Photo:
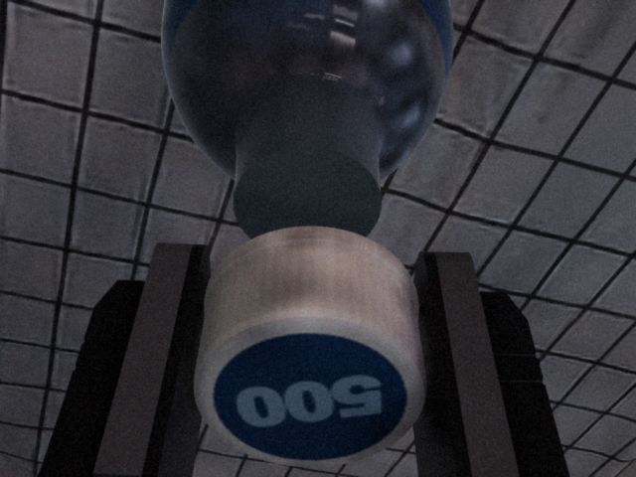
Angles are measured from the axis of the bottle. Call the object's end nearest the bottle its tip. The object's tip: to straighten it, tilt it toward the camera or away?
Toward, by 6°.
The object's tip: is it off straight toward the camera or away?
Away, by 6°.
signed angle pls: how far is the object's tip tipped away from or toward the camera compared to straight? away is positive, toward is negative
+6°
